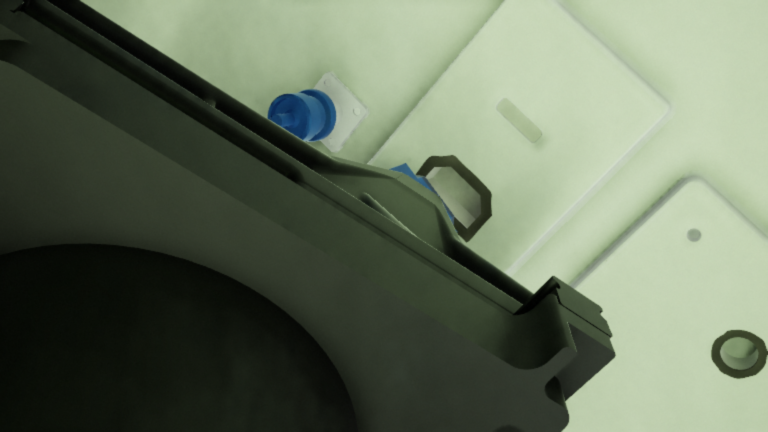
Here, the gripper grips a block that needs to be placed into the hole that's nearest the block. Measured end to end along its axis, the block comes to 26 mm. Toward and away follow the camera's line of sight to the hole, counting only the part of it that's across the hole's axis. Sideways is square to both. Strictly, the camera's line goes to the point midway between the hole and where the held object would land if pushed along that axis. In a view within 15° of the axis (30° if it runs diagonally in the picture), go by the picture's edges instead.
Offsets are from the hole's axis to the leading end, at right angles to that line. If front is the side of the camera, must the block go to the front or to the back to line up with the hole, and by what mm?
To the front, 1.8 mm.
